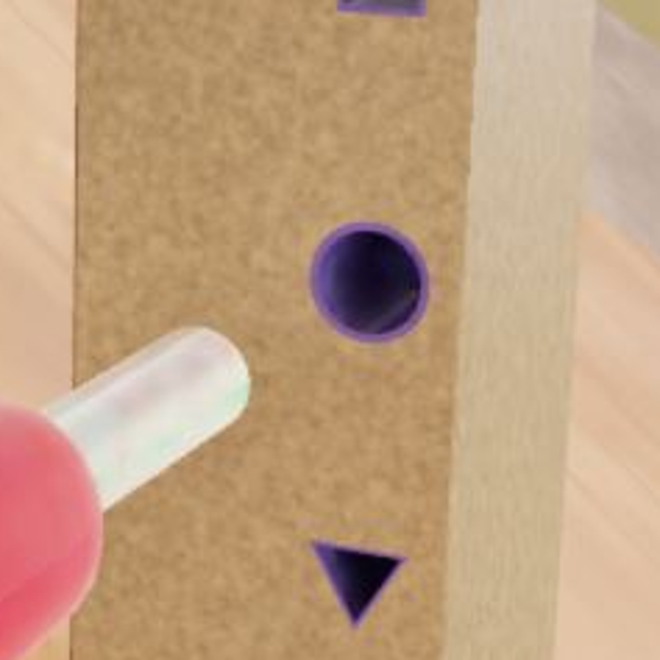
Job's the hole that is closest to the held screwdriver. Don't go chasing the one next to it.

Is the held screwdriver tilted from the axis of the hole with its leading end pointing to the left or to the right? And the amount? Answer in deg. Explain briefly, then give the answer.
Leading end at (200, 377)
20 mm back along its center line: (79, 452)
If it were straight, that would be at (86, 462)
The difference has a component of 7.3 px to the left
At about 14.14 px/mm, that's 7.3 / 14.14 = 0.5 mm
Its back end leans asin(0.5 / 20) = 1° that way, so its leading end points to the right
Answer: right, 1°
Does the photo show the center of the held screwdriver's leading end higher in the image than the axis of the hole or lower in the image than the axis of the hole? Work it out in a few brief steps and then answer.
Leading end at (200, 377), hole at (369, 282)
Gap along the axis ≈ 34.7 mm
Pushed straight in, it lands at (358, 260)
Its miss has a component of 20.8 px toward the top of the picture
Scale that way ≈ 11.6 px/mm
Offset = 20.8 / 11.6 = 1.8 mm
Answer: higher
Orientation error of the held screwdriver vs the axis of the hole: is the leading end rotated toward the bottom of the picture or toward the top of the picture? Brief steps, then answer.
Leading end at (200, 377)
20 mm back along its center line: (79, 452)
If it were straight, that would be at (86, 462)
The difference has a component of 8.6 px toward the top of the picture
At about 14.22 px/mm, that's 8.6 / 14.22 = 0.6 mm
Its back end leans asin(0.6 / 20) = 2° that way, so its leading end points toward the bottom of the picture
Answer: down
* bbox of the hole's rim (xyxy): [318, 230, 421, 334]
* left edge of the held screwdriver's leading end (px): (150, 368)
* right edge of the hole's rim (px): (421, 290)
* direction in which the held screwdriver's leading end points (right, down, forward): [0.52, -0.22, 0.83]
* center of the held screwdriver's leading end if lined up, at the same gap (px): (213, 403)
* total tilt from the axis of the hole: 2°
